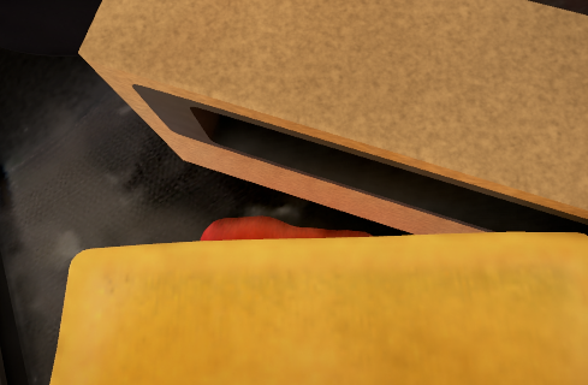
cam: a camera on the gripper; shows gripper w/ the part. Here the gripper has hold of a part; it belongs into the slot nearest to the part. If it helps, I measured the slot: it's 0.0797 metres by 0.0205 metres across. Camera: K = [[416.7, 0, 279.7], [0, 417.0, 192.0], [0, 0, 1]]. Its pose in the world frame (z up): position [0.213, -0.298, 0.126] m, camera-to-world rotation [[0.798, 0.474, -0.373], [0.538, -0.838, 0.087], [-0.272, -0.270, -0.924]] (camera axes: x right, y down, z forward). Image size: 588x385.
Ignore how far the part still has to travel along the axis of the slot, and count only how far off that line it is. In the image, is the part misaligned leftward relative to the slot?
Yes
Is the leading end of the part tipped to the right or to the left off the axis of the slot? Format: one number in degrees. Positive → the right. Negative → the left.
-20
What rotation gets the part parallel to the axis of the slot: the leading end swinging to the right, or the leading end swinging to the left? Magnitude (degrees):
right, 20 degrees
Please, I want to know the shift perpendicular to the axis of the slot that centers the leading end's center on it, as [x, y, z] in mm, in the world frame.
[10.9, 2.9, -3.9]
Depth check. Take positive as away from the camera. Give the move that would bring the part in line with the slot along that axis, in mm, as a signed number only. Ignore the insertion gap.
+2.3
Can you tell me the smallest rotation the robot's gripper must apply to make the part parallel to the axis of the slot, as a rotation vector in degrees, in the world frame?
[7, 2, -21]
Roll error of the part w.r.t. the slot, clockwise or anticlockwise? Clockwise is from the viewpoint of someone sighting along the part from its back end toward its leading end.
anticlockwise
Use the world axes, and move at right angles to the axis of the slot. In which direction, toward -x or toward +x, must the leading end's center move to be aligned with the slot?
+x
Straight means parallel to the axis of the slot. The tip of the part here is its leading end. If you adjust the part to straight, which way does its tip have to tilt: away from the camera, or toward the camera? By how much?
Toward the camera, 11 degrees
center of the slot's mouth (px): [410, 190]
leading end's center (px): [320, 251]
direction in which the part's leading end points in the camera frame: [0.00, -0.92, 0.40]
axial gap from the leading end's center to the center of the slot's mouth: 15.2 mm
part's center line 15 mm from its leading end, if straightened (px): [292, 339]
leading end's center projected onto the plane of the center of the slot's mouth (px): [346, 168]
